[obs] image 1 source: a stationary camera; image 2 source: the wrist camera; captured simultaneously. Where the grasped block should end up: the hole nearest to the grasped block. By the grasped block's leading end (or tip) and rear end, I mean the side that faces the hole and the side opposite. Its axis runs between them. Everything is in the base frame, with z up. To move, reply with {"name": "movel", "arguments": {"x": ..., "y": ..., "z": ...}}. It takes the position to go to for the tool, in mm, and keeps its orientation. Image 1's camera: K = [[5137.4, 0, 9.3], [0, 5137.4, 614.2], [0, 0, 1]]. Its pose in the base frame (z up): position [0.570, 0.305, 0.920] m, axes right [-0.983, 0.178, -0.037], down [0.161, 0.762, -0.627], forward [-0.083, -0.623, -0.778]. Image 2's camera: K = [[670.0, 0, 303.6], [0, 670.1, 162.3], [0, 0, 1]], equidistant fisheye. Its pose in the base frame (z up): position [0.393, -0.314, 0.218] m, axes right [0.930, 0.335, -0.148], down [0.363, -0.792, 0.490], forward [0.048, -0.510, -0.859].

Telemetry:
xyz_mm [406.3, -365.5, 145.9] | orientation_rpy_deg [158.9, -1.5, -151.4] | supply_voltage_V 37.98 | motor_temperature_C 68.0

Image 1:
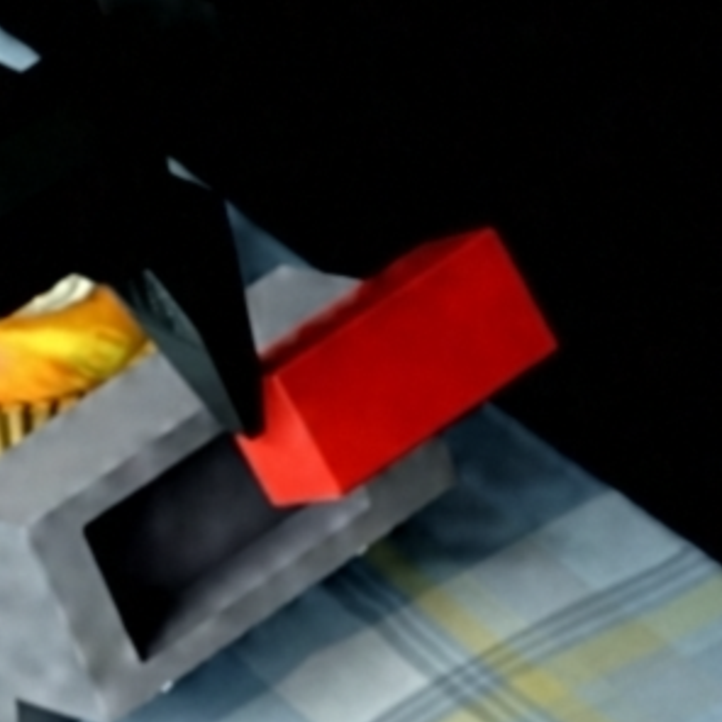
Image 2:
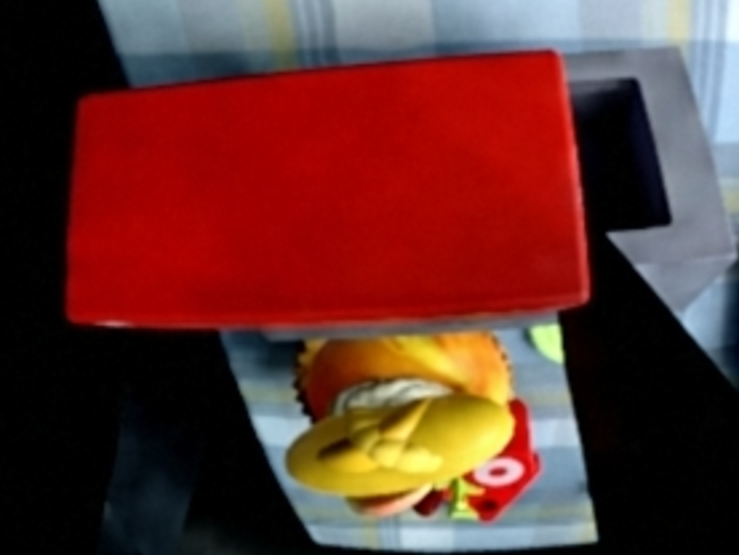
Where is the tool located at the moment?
[406.3, -365.5, 145.9]
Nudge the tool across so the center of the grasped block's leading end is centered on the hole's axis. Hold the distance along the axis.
{"name": "movel", "arguments": {"x": 422.9, "y": -342.0, "z": 126.8}}
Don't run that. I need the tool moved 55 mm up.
{"name": "movel", "arguments": {"x": 406.3, "y": -365.5, "z": 200.9}}
